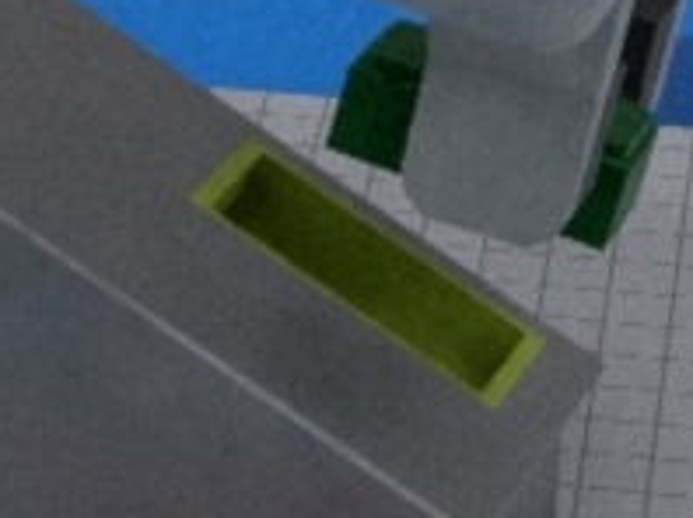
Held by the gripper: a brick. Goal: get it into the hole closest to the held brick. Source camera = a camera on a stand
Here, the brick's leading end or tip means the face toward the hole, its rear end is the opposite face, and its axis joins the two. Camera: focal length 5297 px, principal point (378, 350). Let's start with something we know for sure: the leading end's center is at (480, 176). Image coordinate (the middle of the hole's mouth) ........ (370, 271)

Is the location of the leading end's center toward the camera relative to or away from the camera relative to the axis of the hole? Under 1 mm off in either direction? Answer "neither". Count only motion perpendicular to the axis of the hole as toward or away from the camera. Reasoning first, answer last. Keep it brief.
Leading end at (480, 176), hole at (370, 271)
Gap along the axis ≈ 17.5 mm
Pushed straight in, it lands at (399, 300)
Its miss has a component of 8.6 px toward the camera
Scale that way ≈ 3.93 px/mm
Offset = 8.6 / 3.93 = 2.2 mm
Answer: Toward
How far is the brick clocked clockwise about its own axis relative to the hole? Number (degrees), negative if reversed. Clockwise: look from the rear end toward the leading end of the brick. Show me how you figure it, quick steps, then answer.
Across its leading end, its midline runs from (342, 125) to (619, 228)
Matched to the hole, that would run from (343, 124) to (618, 229)
So it's rolled about 1° counterclockwise
Answer: -1
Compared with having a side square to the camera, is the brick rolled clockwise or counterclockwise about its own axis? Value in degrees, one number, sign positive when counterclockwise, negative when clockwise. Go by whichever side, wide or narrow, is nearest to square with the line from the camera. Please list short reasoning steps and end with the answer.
Across its leading end, its midline runs from (342, 125) to (619, 228)
Square to the camera, that would run from (338, 132) to (622, 221)
So it's rolled about 8° clockwise
Answer: -8
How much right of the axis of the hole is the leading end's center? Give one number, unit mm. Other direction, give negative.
4.4
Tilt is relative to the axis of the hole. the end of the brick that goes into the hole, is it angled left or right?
right
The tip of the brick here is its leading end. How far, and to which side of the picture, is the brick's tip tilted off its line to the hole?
15° to the right
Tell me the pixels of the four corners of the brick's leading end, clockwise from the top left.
(362, 103), (635, 205), (603, 252), (322, 147)
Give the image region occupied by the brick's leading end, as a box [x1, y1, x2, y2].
[322, 103, 635, 252]
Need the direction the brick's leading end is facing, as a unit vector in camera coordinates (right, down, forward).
[-0.27, 0.87, 0.40]
